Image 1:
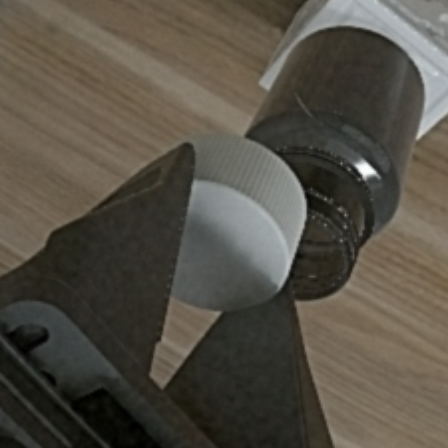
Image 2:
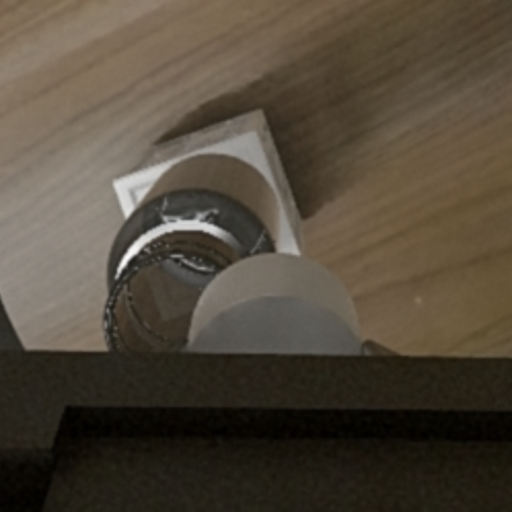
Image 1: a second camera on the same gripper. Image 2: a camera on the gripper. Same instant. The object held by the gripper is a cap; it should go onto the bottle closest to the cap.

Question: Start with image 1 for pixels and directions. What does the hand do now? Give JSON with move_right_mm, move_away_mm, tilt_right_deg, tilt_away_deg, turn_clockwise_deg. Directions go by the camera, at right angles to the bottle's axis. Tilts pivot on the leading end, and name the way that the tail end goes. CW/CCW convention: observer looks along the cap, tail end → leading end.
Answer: {"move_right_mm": 18.3, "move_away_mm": 13.4, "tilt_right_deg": -3, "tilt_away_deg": 5, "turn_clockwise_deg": 0}
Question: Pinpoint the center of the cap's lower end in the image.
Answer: (227, 200)
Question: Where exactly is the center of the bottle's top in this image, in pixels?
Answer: (286, 256)
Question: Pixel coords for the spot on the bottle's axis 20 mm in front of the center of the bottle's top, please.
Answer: (261, 315)
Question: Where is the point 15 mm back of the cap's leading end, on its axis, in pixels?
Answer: (209, 240)
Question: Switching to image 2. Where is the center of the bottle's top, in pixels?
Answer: (175, 323)
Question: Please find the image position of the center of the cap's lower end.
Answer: (275, 331)
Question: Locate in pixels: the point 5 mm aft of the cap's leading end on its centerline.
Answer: (274, 344)
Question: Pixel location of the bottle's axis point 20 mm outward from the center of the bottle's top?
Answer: (159, 369)
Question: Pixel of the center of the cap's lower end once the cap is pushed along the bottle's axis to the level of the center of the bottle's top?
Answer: (275, 323)
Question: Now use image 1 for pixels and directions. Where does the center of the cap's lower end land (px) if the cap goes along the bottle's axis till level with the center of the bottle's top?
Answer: (233, 189)
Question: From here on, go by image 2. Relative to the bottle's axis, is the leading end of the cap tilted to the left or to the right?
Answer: left
